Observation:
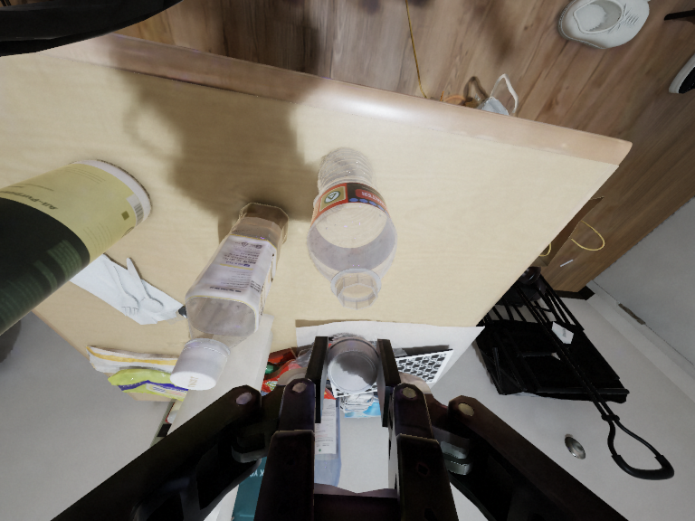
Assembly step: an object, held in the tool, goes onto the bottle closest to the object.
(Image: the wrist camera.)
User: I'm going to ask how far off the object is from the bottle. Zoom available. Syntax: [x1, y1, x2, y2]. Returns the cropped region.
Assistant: [280, 260, 440, 420]
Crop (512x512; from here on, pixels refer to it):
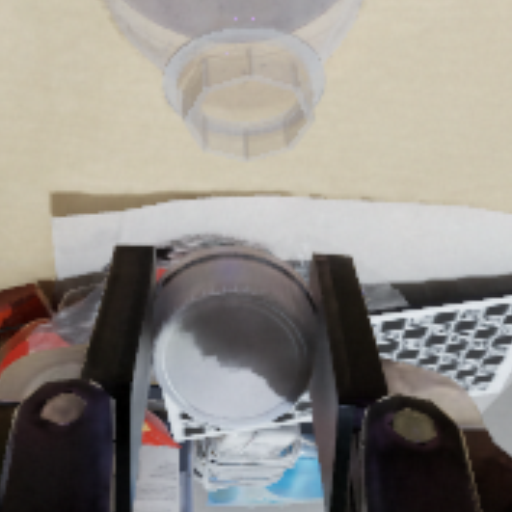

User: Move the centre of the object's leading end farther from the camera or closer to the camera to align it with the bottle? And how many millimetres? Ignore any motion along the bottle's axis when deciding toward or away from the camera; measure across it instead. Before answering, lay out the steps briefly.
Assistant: Leading end at [231, 319], bottle at [249, 121]
Gap along the axis ≈ 27.0 mm
Pushed straight on, it lands at [224, 187]
Its miss has a component of 63.9 px farther from the camera
Scale that way ≈ 3.29 px/mm
Offset = 63.9 / 3.29 = 19.4 mm
Final answer: Closer, 19.4 mm

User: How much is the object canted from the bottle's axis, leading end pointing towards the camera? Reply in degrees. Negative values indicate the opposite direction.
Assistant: -32

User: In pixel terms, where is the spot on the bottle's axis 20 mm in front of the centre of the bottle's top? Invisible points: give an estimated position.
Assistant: [257, 216]

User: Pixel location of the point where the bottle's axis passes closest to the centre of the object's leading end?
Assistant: [261, 256]

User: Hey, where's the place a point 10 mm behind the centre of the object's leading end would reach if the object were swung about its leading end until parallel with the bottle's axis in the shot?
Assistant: [234, 380]
